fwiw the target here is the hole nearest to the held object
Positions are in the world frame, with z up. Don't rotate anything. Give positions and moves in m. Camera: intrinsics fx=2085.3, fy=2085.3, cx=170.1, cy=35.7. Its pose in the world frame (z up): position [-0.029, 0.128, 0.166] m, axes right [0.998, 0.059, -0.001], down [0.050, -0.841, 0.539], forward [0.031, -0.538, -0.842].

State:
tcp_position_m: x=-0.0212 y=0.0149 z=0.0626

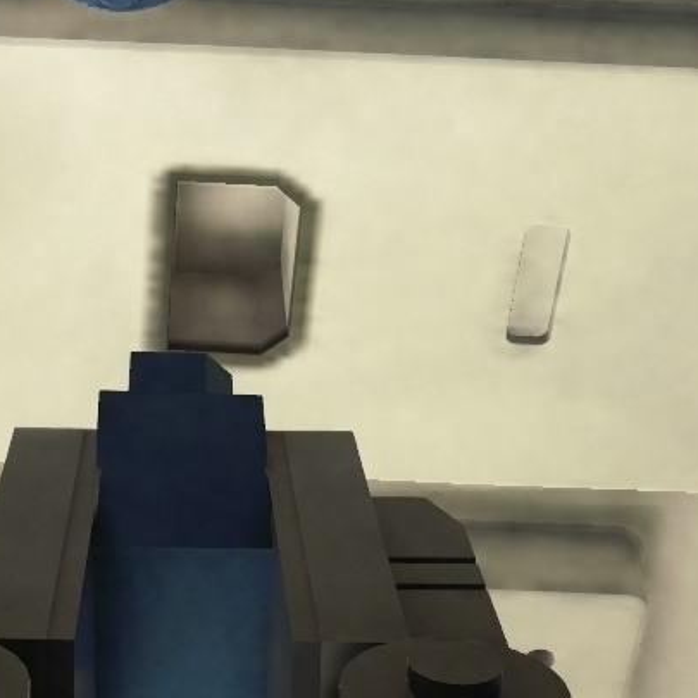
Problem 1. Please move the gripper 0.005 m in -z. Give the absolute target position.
x=-0.0212 y=0.0149 z=0.0576
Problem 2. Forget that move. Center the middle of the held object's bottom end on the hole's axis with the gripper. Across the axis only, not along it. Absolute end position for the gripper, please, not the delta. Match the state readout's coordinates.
x=-0.0158 y=0.0076 z=0.0626
